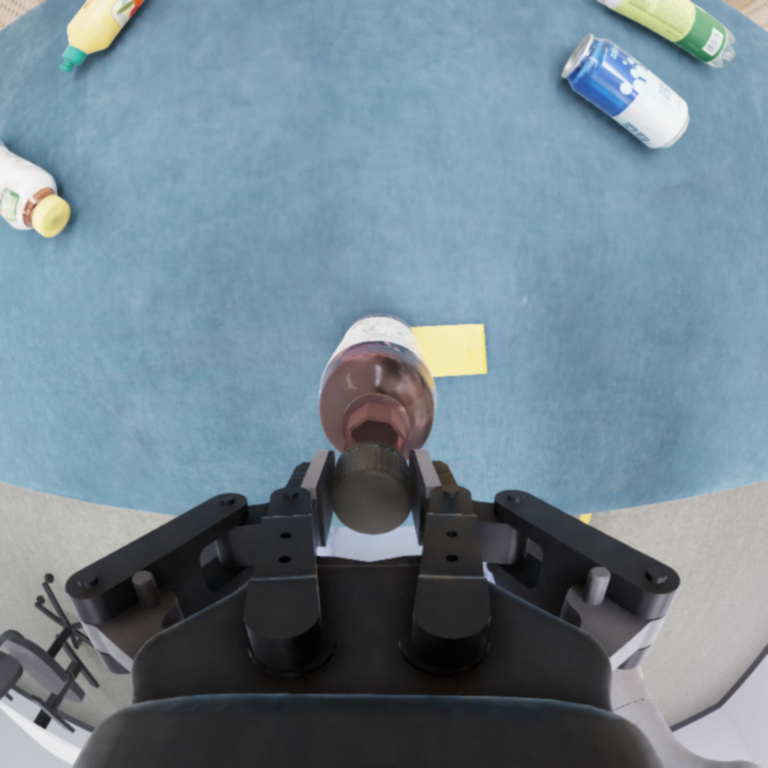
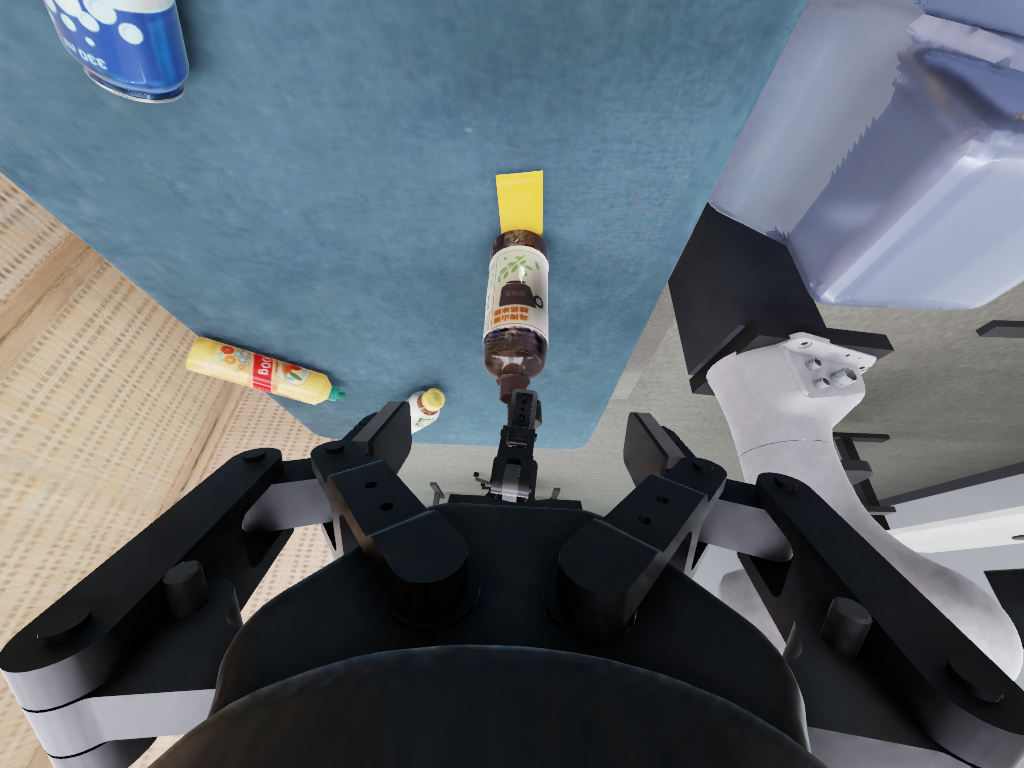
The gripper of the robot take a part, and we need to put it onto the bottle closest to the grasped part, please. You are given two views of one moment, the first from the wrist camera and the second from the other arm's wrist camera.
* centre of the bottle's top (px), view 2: [512, 399]
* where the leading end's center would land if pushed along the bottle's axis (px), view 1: [372, 469]
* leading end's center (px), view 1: [372, 475]
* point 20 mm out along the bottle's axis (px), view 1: [373, 469]
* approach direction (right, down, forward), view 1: [0.00, -0.27, 0.96]
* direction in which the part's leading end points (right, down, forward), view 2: [-0.03, -0.86, 0.50]
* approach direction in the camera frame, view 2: [0.04, -0.87, 0.49]
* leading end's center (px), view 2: [524, 404]
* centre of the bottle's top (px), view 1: [374, 445]
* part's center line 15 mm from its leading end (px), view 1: [371, 497]
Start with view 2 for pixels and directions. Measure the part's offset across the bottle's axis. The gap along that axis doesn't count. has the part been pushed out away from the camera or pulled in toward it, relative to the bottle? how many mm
pushed out away from the camera, 0.9 mm
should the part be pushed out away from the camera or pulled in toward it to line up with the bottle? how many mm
pulled in toward the camera, 0.9 mm
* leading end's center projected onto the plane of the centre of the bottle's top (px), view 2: [524, 399]
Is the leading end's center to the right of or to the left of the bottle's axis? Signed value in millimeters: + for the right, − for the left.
10.7
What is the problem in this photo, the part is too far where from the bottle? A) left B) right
B
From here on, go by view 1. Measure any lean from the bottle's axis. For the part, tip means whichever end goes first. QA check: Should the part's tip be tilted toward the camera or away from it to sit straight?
The tip should be tilted 4° away from the camera.
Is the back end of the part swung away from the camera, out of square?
Yes
